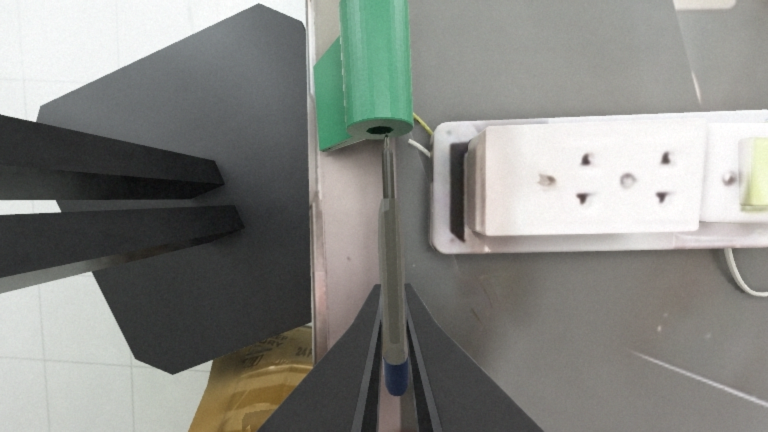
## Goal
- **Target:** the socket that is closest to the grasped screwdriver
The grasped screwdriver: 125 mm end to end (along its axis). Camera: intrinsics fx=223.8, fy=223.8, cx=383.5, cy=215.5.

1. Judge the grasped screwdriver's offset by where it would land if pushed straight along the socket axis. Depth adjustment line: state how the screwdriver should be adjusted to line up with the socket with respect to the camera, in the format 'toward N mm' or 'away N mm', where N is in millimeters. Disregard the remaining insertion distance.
away 3.4 mm

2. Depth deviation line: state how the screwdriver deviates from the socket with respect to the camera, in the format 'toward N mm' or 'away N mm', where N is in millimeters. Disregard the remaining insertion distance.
toward 3.4 mm

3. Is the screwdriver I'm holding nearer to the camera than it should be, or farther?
It's nearer than it should be.

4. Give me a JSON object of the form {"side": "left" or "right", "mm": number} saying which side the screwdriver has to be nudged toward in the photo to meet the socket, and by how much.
{"side": "left", "mm": 2.9}

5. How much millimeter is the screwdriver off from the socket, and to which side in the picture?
2.9 mm to the right

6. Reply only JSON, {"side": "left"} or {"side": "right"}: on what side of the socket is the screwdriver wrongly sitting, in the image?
{"side": "right"}
